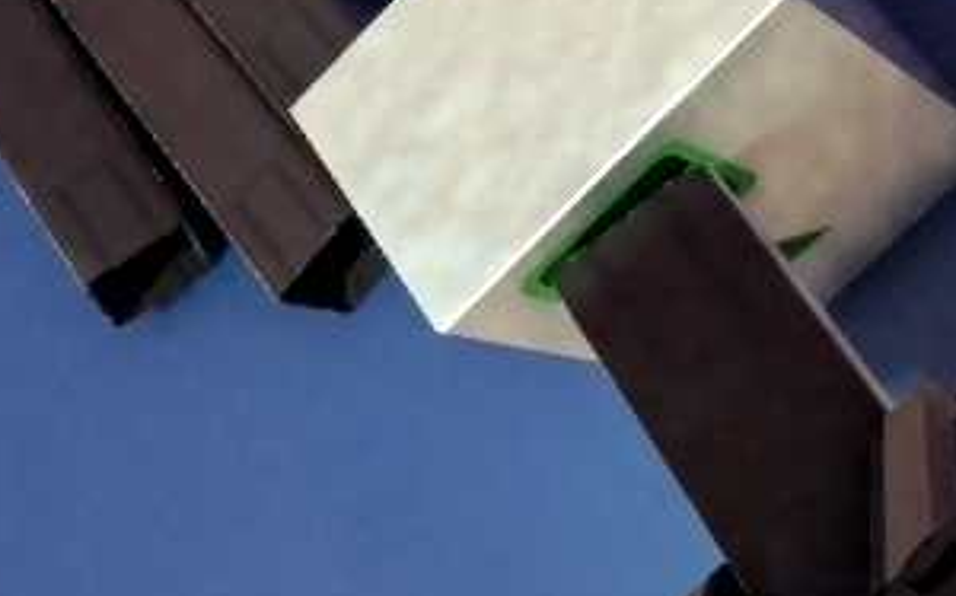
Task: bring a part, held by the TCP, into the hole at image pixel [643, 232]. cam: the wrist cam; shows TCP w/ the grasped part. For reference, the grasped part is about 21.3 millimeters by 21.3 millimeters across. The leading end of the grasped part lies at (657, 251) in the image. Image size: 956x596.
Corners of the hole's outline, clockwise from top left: (532, 282), (666, 150), (746, 186), (622, 305)
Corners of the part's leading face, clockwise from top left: (542, 279), (700, 156), (763, 226), (619, 337)
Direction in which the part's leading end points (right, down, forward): [-0.50, -0.69, 0.53]
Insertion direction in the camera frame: [-0.56, -0.70, 0.44]
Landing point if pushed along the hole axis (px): (615, 195)

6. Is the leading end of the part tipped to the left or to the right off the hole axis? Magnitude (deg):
Right, 2 deg

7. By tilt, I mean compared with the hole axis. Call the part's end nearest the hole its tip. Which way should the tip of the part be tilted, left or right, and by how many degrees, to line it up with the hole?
Left, 2 degrees

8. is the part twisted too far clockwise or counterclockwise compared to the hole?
clockwise

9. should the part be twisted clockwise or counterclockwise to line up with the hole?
counterclockwise

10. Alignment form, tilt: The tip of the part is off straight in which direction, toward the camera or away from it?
The tip is off straight by 6° away from the camera.

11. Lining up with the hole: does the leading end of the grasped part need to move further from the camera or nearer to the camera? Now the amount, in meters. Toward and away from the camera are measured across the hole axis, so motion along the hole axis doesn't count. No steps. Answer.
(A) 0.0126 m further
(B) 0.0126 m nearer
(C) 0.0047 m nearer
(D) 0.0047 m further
A

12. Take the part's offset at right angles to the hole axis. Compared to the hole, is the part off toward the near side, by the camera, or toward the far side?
Toward the near side, 12.6 mm.

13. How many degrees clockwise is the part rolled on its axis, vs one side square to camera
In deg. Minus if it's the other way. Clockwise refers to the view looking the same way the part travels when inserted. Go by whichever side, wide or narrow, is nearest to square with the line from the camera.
-6
